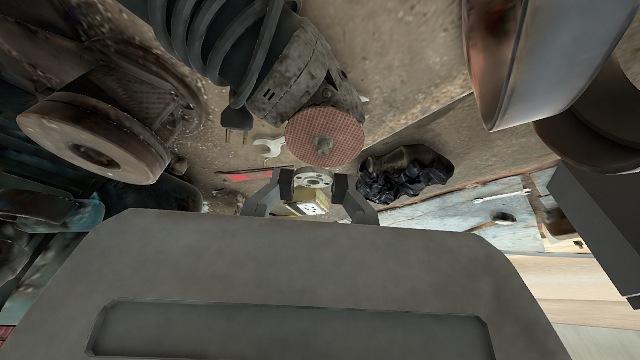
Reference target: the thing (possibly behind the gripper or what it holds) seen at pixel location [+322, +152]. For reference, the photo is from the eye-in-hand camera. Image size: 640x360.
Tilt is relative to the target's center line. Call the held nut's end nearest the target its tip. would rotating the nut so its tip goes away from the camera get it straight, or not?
yes

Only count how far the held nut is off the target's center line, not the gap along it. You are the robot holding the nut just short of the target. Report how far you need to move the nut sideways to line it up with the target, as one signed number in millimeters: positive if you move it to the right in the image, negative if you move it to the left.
+4 mm

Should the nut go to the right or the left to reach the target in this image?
The right

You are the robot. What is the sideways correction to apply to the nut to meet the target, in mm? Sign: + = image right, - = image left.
+4 mm

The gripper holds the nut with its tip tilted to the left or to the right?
The tip is tilted to the left.

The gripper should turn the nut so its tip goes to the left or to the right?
So the tip goes to the right.

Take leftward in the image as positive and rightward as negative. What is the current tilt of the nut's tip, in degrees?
3°

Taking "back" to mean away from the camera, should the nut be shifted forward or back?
forward
